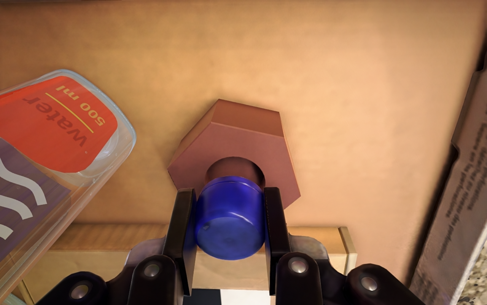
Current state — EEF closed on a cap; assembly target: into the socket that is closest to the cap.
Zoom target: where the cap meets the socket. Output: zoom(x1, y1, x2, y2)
zoom(140, 100, 330, 290)
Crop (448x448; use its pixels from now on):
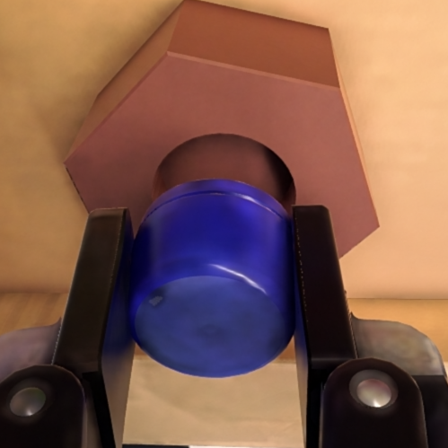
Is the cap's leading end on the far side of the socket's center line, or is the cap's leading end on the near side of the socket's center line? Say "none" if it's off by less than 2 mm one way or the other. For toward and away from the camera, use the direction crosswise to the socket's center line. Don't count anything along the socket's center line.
near side
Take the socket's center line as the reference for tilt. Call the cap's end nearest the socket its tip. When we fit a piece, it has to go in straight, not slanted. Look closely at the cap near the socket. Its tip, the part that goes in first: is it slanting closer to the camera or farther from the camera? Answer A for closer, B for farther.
A
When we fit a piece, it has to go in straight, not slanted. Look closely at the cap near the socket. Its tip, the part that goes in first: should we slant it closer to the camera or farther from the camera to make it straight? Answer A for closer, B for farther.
B
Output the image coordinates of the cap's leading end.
[218, 237]
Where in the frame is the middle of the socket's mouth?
[223, 197]
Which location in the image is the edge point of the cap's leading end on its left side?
[139, 229]
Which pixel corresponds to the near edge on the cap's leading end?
[225, 176]
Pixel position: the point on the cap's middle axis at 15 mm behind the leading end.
[212, 298]
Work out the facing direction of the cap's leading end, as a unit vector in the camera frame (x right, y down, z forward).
[0.03, -0.56, 0.83]
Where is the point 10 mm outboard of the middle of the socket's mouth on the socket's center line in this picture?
[220, 223]
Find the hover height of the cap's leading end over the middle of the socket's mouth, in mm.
22.7
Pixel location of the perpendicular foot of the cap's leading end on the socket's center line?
[216, 262]
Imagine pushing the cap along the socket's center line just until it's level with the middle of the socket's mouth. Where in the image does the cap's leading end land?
[225, 174]
